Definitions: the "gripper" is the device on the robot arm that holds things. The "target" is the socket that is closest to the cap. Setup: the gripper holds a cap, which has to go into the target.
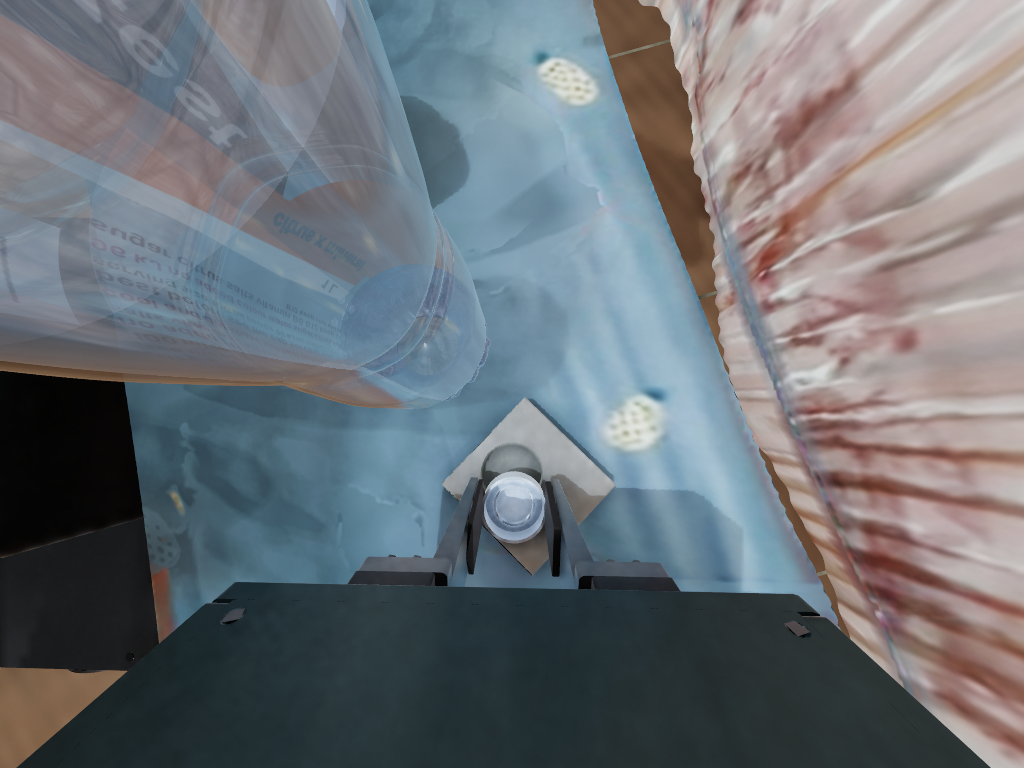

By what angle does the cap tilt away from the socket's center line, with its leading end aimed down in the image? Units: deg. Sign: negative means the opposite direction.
-4
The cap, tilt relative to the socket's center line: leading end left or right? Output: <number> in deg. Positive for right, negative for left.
0
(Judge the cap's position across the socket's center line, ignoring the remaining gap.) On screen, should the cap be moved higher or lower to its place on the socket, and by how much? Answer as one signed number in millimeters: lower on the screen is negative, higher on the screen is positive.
+14 mm
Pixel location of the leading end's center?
[514, 501]
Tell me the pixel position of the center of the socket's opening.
[511, 474]
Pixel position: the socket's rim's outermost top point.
[511, 442]
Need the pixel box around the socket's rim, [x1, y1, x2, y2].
[480, 442, 542, 506]
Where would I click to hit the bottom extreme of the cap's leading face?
[514, 533]
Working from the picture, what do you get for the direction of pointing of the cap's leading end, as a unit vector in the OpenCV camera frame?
[0.01, 0.03, 1.00]
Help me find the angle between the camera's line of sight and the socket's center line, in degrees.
11
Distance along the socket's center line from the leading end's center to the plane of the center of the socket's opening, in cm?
Can't tell exactly when looking along the axis: roughly 0 to 1.8 cm. A look from the side would help.
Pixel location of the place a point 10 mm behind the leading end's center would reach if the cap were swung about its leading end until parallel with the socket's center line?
[514, 507]
